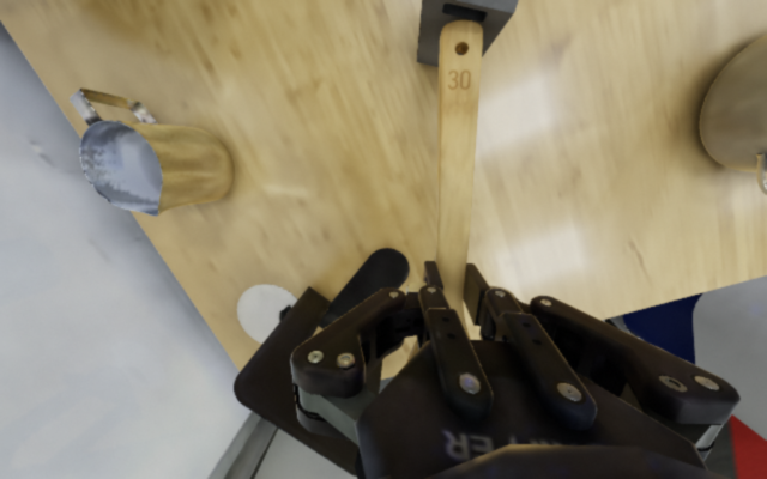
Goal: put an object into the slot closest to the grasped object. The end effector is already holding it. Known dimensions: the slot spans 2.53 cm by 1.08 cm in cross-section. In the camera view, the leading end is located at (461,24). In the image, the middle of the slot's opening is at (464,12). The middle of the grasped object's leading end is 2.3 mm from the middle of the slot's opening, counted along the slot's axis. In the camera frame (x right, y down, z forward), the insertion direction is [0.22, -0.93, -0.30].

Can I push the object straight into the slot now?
No. Tilt the object's back end 13° left and 12° away from the camera, pivoting on its leading end. Move the object 7.5 mm toward the camera. Then guide it straight in.
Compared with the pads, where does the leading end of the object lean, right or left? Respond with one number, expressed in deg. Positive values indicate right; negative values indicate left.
-1
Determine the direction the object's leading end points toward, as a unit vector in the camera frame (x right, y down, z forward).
[0.03, -1.00, -0.08]
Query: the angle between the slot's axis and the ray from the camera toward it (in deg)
65°
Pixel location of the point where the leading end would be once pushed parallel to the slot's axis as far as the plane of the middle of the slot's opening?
(462,19)
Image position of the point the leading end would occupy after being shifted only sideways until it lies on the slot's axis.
(463,17)
